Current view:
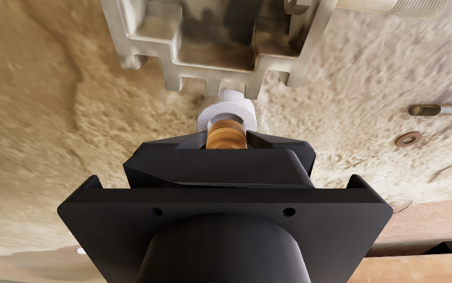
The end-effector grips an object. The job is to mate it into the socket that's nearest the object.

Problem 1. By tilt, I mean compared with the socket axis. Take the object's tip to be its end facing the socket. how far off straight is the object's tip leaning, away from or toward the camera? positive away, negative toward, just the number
+5°
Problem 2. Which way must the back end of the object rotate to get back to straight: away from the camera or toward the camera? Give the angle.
Away from the camera, 5°
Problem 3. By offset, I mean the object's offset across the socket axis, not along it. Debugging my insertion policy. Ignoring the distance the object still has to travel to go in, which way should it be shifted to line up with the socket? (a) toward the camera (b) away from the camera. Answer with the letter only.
a
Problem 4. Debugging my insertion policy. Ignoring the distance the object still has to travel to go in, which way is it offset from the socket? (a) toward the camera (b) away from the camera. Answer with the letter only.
b
